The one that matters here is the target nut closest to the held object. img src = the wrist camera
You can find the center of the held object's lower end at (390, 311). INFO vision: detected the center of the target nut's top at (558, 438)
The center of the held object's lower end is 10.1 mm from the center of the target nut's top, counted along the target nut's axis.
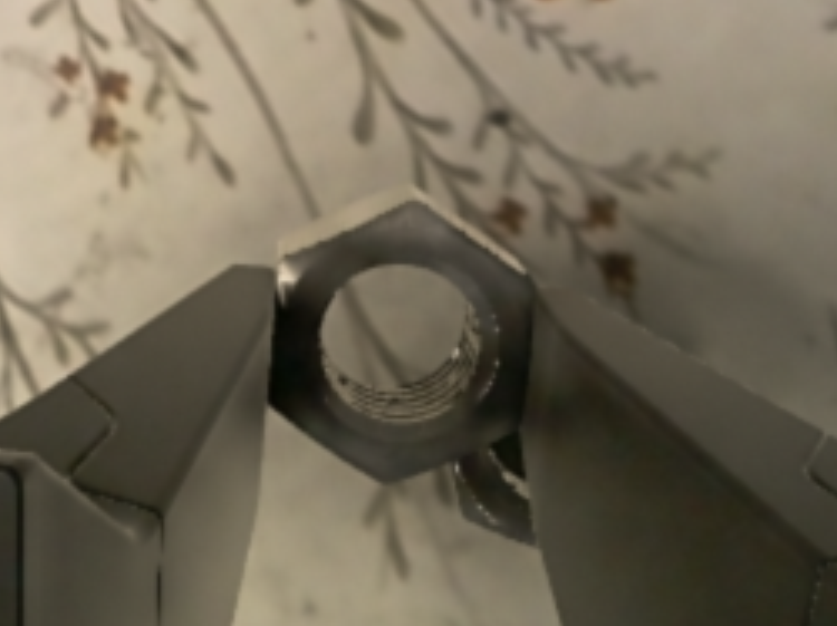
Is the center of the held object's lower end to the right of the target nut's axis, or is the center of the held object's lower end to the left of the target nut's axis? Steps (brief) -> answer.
Leading end at (390, 311), target nut at (558, 438)
Gap along the axis ≈ 10.1 mm
Pushed straight on, it lands at (392, 304)
Its miss has a component of 164.1 px to the left
Scale that way ≈ 9.67 px/mm
Offset = 164.1 / 9.67 = 17.0 mm
Answer: Left
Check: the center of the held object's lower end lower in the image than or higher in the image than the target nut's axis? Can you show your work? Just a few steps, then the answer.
Leading end at (390, 311), target nut at (558, 438)
Gap along the axis ≈ 10.1 mm
Pushed straight on, it lands at (392, 304)
Its miss has a component of 131.1 px toward the top of the picture
Scale that way ≈ 9.69 px/mm
Offset = 131.1 / 9.69 = 13.5 mm
Answer: Higher
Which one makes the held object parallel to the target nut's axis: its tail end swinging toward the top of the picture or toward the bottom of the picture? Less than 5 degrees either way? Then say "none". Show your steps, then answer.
Leading end at (390, 311)
10 mm back along its center line: (399, 341)
If it were straight, that would be at (387, 319)
The difference has a component of 22.3 px toward the bottom of the picture
At about 11.31 px/mm, that's 22.3 / 11.31 = 2.0 mm
Its tail end leans asin(2.0 / 10) = 12° that way, so its leading end points toward the top of the picture
Answer: Up
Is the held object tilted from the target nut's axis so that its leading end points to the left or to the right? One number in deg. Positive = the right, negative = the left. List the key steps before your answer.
Leading end at (390, 311)
10 mm back along its center line: (399, 341)
If it were straight, that would be at (387, 319)
The difference has a component of 11.6 px to the right
At about 11.23 px/mm, that's 11.6 / 11.23 = 1.0 mm
Its tail end leans asin(1.0 / 10) = 6° that way, so its leading end points to the left
Answer: -6
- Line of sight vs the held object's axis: 16 degrees
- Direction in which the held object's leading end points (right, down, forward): [0.02, -0.10, 0.99]
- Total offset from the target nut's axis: 21.7 mm
